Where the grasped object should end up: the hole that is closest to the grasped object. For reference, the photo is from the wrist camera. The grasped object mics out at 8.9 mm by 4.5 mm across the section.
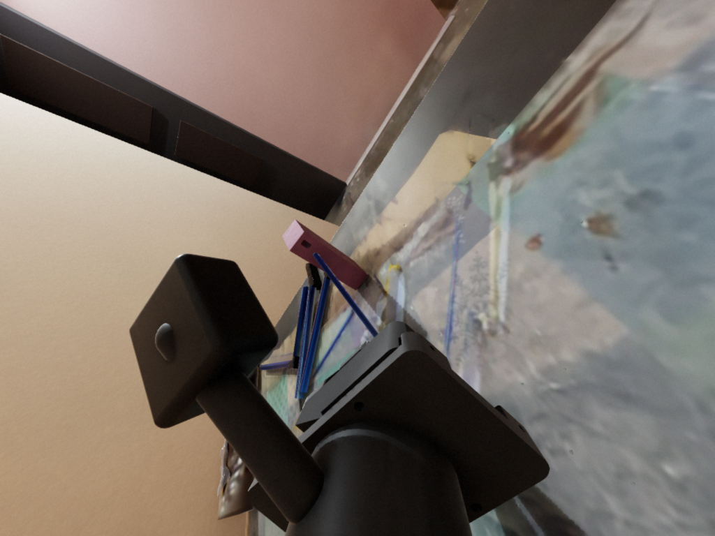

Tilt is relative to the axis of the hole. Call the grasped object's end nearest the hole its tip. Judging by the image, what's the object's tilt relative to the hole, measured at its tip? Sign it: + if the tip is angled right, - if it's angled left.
-13°
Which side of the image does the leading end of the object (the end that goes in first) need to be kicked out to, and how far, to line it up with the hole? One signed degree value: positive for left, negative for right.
-13°
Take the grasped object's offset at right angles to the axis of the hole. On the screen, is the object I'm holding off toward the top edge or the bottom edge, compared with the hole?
bottom
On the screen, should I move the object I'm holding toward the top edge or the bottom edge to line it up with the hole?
top
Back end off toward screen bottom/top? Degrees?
Toward screen bottom, 22°
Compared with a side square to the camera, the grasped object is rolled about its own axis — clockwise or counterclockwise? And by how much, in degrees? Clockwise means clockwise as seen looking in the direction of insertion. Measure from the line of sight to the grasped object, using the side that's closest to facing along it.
Can't tell exactly from this view: probably between 13 degrees clockwise and 16 degrees counterclockwise. A closer look or another angle would help.
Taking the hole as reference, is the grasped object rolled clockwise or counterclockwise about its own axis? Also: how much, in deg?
Unclear from this view: somewhere between 27 degrees clockwise and 2 degrees counterclockwise. I'd look again from closer, or from another side.
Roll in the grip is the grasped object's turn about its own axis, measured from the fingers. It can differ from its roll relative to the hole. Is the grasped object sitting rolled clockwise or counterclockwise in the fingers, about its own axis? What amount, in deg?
Can't tell exactly from this view: probably between 30 degrees clockwise and 1 degree clockwise. A closer look or another angle would help.
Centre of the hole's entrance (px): [306, 244]
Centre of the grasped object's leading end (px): [316, 255]
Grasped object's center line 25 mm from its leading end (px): [329, 272]
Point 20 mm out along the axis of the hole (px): [311, 252]
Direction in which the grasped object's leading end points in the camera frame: [-0.57, -0.69, 0.45]
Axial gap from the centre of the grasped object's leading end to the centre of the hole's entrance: 15 mm
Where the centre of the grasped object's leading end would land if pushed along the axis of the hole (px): [312, 249]
